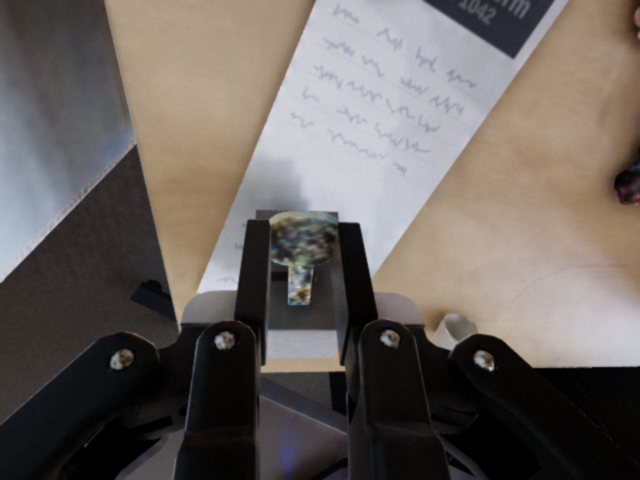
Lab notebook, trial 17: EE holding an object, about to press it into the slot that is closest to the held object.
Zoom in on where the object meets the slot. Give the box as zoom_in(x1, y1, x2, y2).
zoom_in(200, 190, 400, 390)
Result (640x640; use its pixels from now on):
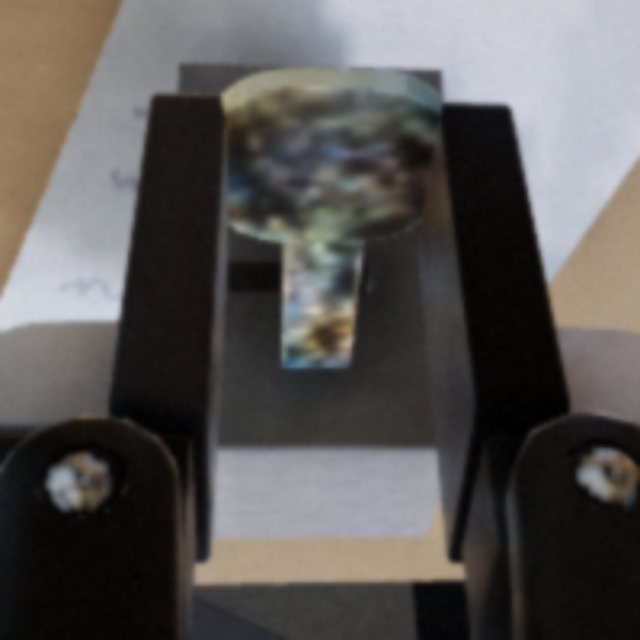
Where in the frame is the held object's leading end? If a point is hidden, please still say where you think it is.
[315, 356]
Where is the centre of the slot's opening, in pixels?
[290, 276]
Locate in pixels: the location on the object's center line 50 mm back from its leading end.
[334, 104]
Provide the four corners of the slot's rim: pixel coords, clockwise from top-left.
[208, 260], [372, 263], [372, 293], [207, 291]
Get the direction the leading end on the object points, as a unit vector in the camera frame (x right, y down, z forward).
[-0.08, 0.60, 0.80]
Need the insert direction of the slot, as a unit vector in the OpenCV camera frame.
[-0.08, 0.50, 0.86]
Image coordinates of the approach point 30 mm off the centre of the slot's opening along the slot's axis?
[294, 162]
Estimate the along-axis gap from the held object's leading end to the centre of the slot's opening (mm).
1.2 mm
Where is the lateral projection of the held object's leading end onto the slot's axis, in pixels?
[290, 273]
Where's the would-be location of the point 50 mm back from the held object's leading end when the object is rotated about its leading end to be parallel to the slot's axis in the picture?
[333, 156]
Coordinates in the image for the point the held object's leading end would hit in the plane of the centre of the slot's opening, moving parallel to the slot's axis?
[315, 360]
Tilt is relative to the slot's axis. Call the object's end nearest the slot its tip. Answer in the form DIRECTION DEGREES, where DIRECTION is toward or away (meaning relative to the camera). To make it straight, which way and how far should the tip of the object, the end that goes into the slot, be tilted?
away 7
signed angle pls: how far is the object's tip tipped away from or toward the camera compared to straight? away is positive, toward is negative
-7°
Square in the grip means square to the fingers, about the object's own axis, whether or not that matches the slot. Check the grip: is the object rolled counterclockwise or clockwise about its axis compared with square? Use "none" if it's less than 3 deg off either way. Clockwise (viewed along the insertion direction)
none
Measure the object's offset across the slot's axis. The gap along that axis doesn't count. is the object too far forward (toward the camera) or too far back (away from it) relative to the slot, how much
too far forward, 11.3 mm
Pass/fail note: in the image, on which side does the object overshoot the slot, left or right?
Right
